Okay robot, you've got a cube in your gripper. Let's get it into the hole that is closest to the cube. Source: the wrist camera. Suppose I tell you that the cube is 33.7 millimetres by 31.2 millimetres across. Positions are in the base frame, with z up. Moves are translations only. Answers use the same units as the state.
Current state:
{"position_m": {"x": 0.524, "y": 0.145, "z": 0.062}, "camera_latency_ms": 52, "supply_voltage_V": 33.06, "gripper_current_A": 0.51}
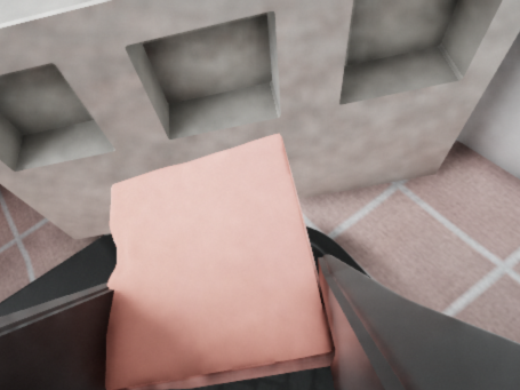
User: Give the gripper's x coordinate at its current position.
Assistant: 0.524 m
